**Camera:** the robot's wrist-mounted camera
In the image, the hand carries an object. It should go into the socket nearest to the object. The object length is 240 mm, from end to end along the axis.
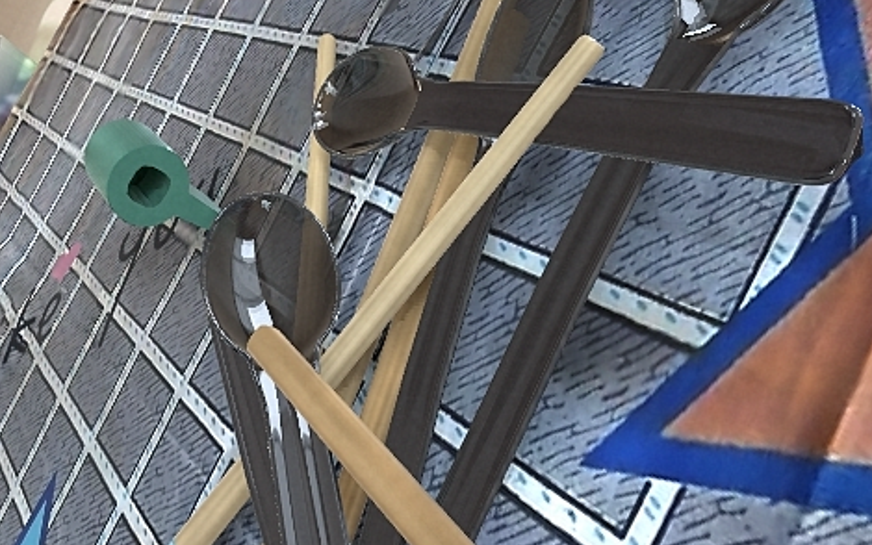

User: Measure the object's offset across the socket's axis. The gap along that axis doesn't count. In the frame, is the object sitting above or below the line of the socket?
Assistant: Above
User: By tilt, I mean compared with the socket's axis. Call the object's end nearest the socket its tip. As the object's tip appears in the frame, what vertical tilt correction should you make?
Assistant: Tip tilted down
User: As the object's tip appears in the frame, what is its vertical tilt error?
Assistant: Tip tilted up
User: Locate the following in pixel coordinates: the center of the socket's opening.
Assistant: (148, 186)
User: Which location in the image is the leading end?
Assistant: (262, 339)
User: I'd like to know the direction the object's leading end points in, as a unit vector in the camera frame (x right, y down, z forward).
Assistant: [-0.43, -0.33, 0.84]
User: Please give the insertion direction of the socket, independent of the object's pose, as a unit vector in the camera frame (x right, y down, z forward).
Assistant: [-0.37, -0.28, 0.88]
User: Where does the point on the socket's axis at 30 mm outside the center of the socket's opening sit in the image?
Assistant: (174, 215)
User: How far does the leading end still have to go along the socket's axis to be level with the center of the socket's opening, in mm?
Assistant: 120.6 mm
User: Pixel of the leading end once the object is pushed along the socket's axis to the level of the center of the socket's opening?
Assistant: (131, 182)
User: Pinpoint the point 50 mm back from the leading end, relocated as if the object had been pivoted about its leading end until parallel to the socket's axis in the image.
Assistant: (361, 458)
